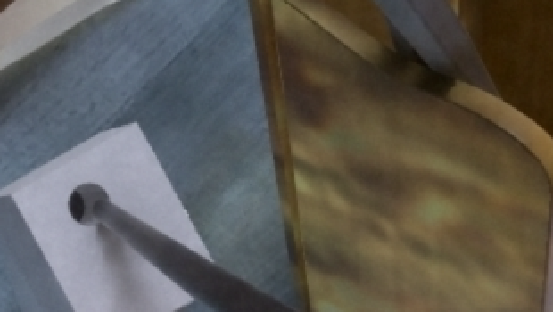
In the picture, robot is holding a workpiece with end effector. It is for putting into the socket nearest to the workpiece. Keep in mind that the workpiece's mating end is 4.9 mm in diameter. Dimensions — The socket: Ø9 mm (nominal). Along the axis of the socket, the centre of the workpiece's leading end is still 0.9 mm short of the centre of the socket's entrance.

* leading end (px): [101, 209]
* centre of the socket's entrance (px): [89, 204]
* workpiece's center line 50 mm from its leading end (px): [150, 243]
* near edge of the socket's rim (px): [68, 206]
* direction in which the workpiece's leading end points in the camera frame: [-0.17, 0.01, 0.98]
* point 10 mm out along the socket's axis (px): [101, 202]
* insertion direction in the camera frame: [-0.26, 0.15, 0.95]
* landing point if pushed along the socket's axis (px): [100, 209]
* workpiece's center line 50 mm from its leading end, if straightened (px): [174, 201]
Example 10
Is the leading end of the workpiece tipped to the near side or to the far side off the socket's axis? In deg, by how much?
far side, 6.0°
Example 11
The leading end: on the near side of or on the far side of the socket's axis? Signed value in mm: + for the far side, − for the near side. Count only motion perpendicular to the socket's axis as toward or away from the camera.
2.3
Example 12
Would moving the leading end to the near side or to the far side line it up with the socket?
near side
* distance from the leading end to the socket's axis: 2.7 mm
